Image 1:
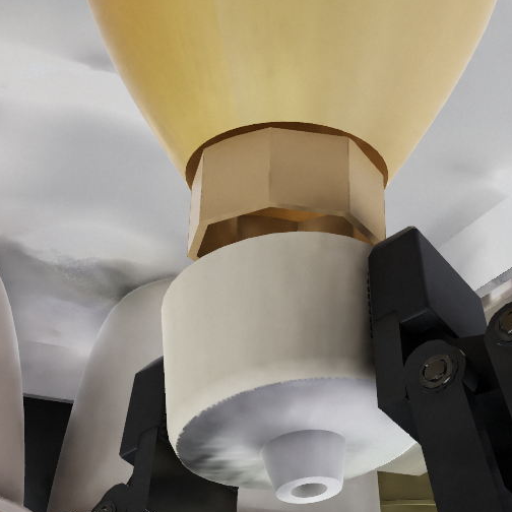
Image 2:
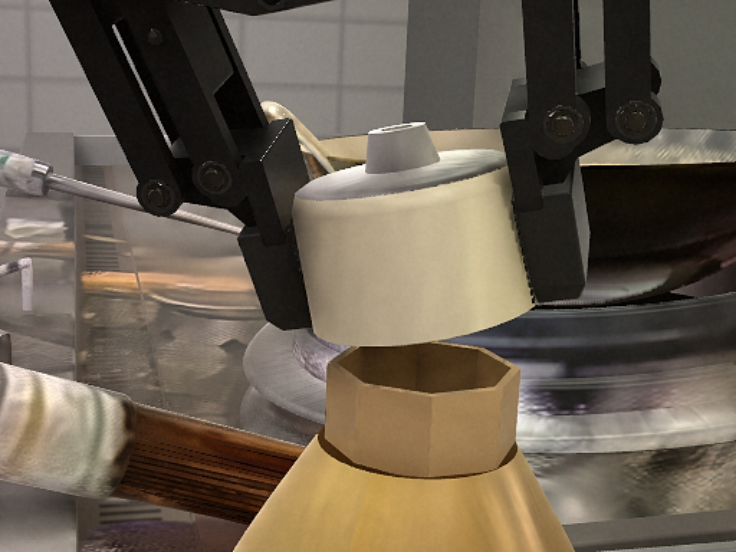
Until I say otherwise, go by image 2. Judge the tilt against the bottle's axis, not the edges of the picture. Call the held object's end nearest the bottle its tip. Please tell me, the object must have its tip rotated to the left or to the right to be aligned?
To the left.

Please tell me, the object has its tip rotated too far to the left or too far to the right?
Too far to the right.
